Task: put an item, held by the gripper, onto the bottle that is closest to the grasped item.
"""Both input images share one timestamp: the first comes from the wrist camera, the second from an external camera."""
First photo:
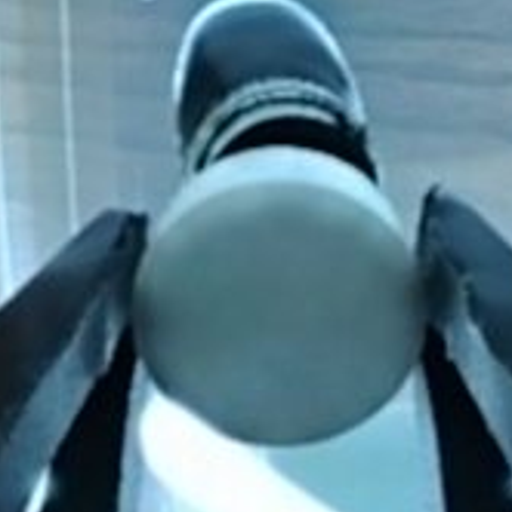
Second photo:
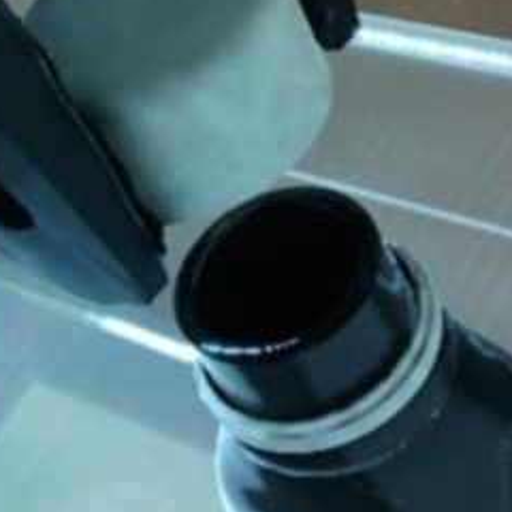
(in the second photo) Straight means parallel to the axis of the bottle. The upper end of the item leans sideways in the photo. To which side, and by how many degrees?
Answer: Right, 4°
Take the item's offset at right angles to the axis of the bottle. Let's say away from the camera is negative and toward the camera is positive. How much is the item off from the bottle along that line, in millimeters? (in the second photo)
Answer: -4.3 mm
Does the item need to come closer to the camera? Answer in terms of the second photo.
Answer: Yes.
